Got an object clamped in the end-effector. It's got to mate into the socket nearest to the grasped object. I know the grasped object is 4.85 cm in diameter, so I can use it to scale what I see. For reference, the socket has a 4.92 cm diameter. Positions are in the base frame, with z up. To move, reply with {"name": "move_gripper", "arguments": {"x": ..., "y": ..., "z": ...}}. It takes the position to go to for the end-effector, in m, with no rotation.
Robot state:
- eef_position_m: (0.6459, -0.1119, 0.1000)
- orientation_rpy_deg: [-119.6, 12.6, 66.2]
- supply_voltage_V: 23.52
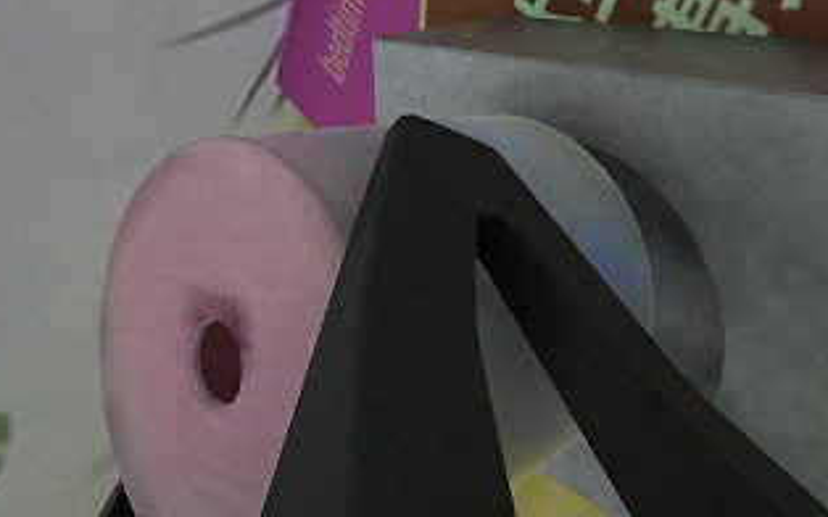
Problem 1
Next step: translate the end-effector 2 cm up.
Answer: {"name": "move_gripper", "arguments": {"x": 0.6459, "y": -0.1119, "z": 0.1200}}
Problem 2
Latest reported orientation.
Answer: [-119.6, 12.6, 66.2]
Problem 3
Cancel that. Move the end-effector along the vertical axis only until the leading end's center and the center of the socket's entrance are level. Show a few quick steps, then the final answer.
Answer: Now at (0.6459, -0.1119, 0.1000)
Move by (0.0000, 0.0000, -0.0117)
x: 0.6459 + 0.0000 = 0.6459
y: -0.1119 + 0.0000 = -0.1119
z: 0.1000 - 0.0117 = 0.0883
So: {"name": "move_gripper", "arguments": {"x": 0.6459, "y": -0.1119, "z": 0.0883}}
